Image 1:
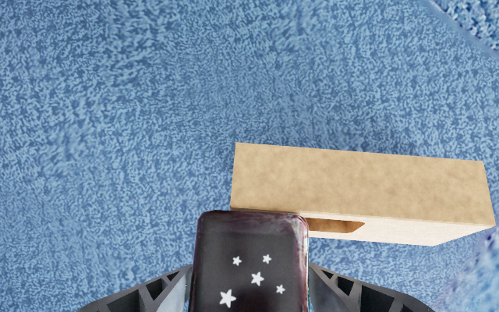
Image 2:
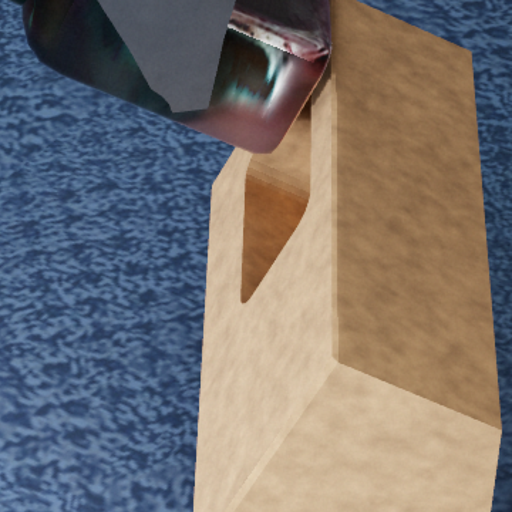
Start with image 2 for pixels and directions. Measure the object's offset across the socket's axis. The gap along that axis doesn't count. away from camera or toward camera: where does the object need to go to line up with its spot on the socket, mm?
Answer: toward camera, 12.6 mm

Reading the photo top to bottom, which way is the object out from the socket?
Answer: Toward the top

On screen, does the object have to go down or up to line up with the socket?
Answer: Down
